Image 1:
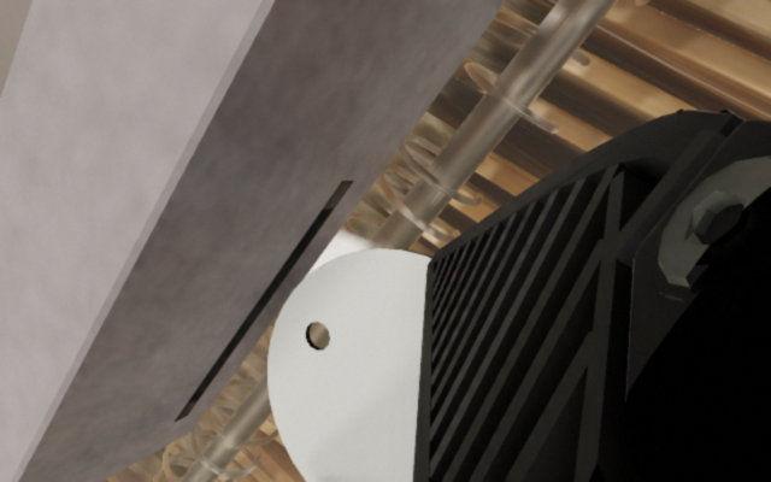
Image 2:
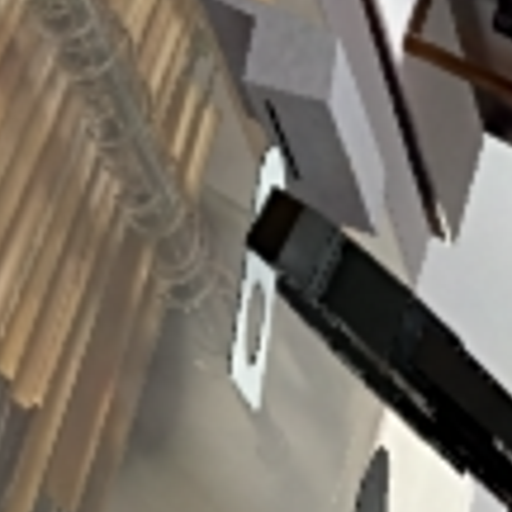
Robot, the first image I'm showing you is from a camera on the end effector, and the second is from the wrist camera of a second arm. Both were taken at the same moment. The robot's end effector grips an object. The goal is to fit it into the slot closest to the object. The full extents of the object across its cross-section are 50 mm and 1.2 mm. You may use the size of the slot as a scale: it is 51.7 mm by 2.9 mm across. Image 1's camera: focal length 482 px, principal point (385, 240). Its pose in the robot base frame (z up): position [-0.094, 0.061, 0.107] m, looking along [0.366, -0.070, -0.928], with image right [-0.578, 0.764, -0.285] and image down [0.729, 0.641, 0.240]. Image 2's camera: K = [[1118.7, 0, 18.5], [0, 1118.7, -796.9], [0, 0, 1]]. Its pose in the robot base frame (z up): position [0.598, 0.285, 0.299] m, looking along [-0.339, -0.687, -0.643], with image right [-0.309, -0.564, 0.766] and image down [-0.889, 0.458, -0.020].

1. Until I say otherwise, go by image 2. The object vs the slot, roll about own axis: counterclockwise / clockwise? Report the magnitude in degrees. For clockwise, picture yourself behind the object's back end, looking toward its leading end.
2 deg clockwise

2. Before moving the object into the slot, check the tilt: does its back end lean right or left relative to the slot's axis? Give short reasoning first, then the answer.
Leading end at (277, 150)
50 mm back along its center line: (259, 280)
If it were straight, that would be at (256, 273)
The difference has a component of 4.0 px right
At about 2.43 px/mm, that's 4.0 / 2.43 = 1.6 mm
Its back end leans asin(1.6 / 50) = 2° that way, so its leading end points left
So: right

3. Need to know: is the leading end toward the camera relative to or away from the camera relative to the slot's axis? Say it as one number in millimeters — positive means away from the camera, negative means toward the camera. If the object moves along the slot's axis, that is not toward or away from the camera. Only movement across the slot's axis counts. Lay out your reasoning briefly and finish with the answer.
Image 2: leading end at (277, 150), slot at (283, 141)
Image 1: leading end at (285, 305), slot at (253, 316)
Let g be the gap along the axis, d the offset away from image 2's camera, and s the offset to the right in image 2
s ≈ -1.7 mm
In image 2 it looks 4.3 mm out along the axis: 0.92 g + 0.4 d = 4.3
In image 1 it looks 5.5 mm across the axis (right is positive): 0.92 d - 0.38 s = 5.5
Solving: g = 2.4 mm, d = 5.3 mm
So: +5.3

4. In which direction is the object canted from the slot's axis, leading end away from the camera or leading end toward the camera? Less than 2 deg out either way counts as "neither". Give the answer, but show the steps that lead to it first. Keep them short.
If it were straight, the object would be seen about 67° from end-on
It's seen about 74° from end-on
Its back end leans 74 - 67 = 7° away from the camera, so its leading end points toward the camera
So: toward

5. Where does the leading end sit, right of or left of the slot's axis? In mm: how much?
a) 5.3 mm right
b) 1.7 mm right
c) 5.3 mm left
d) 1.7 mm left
d

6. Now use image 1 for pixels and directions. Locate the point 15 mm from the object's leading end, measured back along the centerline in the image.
(345, 358)

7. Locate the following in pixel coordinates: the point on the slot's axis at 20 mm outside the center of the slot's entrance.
(324, 400)

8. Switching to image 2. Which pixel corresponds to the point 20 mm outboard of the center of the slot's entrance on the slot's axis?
(275, 188)

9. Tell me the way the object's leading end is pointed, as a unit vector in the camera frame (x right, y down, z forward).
[0.35, -0.56, 0.75]

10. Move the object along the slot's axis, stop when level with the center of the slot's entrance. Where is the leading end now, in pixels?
(278, 144)

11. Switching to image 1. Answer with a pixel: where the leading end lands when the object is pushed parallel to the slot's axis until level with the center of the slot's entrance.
(277, 295)

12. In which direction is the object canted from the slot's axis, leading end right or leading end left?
left

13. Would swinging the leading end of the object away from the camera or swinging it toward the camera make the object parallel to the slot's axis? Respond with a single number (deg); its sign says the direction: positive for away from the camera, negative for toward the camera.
-4

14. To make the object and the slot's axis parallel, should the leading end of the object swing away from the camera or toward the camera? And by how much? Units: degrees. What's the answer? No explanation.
4 deg toward
